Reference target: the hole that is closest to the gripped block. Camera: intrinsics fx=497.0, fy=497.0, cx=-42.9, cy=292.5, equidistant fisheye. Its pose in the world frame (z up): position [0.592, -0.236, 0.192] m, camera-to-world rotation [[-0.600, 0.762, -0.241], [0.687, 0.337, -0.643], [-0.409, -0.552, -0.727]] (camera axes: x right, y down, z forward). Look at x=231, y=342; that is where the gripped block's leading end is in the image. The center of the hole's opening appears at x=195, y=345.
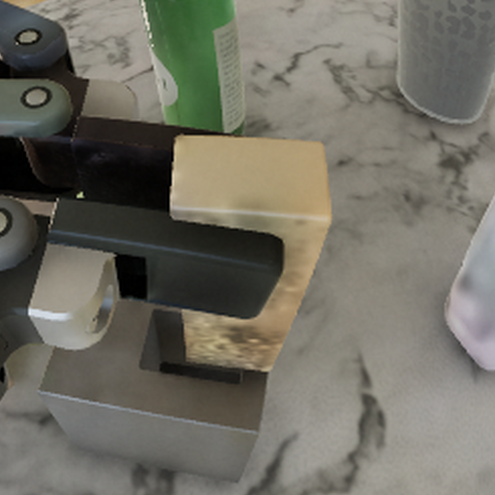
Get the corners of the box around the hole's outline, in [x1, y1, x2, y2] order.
[137, 308, 249, 385]

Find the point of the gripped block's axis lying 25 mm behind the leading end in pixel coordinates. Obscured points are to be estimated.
x=237, y=307

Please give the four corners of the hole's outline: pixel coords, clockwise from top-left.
x=152, y=308, x=249, y=321, x=240, y=385, x=137, y=368

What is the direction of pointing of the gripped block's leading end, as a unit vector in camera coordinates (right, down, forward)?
[0.44, 0.42, 0.80]

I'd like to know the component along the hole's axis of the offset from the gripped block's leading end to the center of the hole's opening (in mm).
3.5 mm

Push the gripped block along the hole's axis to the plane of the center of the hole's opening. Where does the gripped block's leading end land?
x=231, y=348

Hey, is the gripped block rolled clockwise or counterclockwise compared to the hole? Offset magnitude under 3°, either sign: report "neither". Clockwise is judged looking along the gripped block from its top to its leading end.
neither

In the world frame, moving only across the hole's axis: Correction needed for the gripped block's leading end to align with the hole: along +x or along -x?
+x

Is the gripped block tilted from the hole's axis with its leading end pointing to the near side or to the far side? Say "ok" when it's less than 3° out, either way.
Far side

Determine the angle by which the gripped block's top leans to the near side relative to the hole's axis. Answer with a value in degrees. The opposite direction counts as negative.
9

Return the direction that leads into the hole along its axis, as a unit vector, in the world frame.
[0.00, 0.00, -1.00]

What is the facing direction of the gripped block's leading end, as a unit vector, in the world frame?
[-0.14, -0.07, -0.99]

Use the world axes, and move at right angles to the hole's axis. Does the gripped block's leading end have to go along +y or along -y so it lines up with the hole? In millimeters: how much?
-y, 10.1 mm

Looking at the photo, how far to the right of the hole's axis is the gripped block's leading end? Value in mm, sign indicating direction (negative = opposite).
10.7

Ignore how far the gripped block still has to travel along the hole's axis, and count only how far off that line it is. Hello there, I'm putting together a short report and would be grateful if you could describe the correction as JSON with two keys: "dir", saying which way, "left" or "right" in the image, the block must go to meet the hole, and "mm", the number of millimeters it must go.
{"dir": "left", "mm": 10.7}
